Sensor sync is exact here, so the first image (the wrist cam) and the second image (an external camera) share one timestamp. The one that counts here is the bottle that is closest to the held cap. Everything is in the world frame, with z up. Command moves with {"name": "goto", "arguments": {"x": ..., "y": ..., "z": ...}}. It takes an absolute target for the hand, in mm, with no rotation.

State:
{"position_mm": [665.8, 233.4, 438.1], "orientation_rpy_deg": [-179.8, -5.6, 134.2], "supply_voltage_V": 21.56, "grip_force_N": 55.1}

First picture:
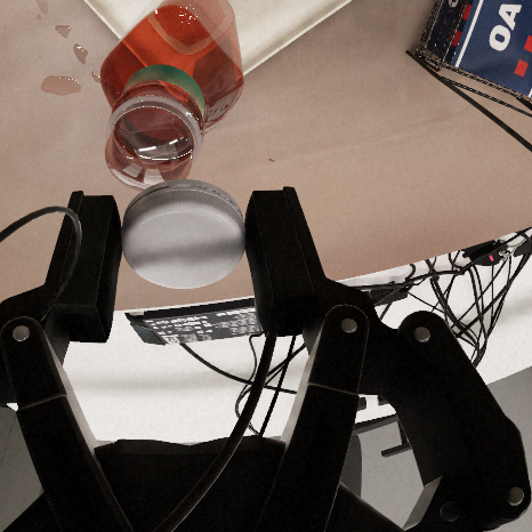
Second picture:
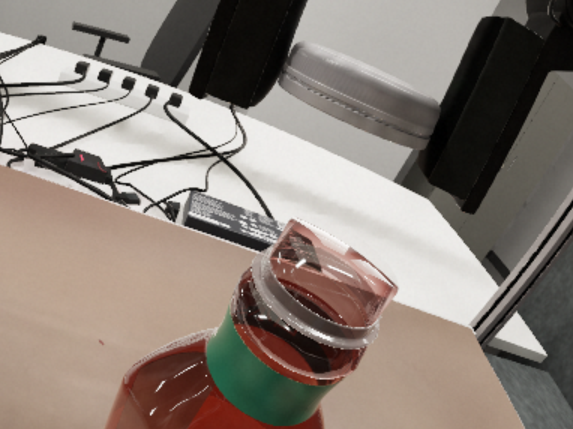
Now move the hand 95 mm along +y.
{"name": "goto", "arguments": {"x": 665.8, "y": 328.4, "z": 438.1}}
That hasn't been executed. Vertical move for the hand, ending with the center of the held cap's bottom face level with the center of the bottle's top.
{"name": "goto", "arguments": {"x": 665.8, "y": 233.4, "z": 404.6}}
